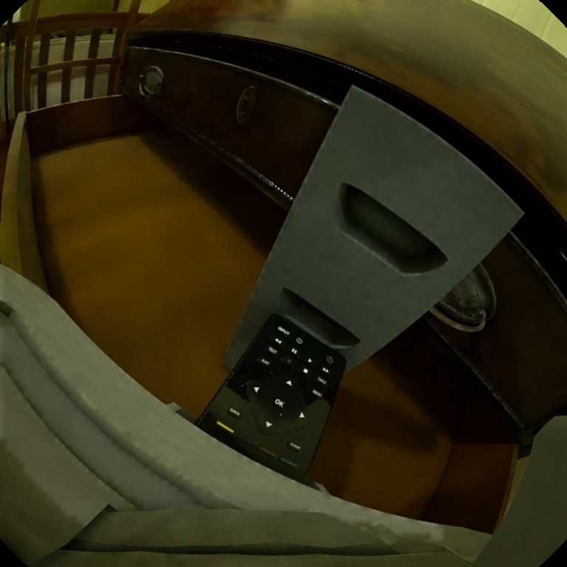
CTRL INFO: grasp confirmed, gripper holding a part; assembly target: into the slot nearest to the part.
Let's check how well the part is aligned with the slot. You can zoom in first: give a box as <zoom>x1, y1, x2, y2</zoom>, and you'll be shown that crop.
<zoom>190, 230, 460, 500</zoom>
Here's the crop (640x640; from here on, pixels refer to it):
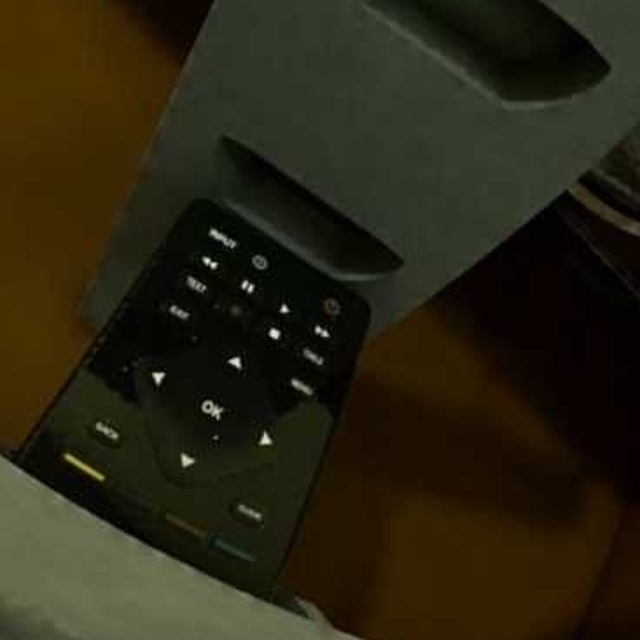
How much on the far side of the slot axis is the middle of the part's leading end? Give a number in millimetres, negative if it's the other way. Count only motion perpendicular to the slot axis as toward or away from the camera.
13.6
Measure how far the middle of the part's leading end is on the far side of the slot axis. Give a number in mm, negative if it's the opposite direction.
13.6
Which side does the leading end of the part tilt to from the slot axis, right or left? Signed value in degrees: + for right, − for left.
-4
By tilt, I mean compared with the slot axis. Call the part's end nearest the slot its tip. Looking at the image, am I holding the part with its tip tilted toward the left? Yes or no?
Yes
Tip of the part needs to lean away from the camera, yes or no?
No
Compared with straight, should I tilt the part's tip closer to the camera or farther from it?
Closer to the camera.
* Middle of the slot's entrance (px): (297, 220)
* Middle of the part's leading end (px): (272, 267)
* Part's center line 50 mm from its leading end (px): (195, 421)
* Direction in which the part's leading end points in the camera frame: [0.38, -0.52, 0.77]
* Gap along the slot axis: 6.7 mm
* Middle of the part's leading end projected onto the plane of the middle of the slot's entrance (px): (282, 250)
